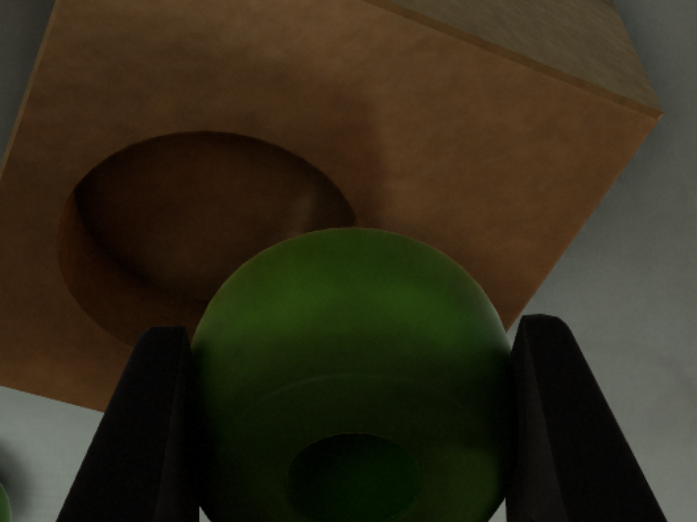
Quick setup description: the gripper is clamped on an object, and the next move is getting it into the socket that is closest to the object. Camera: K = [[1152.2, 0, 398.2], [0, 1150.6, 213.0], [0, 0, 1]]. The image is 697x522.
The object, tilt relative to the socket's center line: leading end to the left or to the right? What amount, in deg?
1° right

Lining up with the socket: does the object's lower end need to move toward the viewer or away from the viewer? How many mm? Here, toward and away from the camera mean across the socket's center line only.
5.3 mm away

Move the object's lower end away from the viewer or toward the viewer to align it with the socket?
Away

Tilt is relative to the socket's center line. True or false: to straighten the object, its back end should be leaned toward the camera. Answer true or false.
false

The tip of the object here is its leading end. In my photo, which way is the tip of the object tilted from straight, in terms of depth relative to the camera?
Away from the camera

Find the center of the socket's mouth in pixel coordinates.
[212, 257]

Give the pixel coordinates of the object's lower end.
[349, 334]

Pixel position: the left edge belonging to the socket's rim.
[56, 253]

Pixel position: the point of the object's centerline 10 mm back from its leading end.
[351, 409]

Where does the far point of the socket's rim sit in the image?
[213, 365]

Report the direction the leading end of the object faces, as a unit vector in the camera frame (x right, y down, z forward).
[-0.05, -0.55, 0.84]

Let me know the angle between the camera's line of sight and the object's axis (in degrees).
39

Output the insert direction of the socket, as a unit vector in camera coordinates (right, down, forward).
[-0.06, -0.61, 0.79]

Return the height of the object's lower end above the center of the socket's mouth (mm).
17.0

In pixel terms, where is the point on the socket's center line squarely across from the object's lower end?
[200, 373]

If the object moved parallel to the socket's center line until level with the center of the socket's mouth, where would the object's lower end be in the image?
[345, 221]

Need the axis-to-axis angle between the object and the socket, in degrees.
4
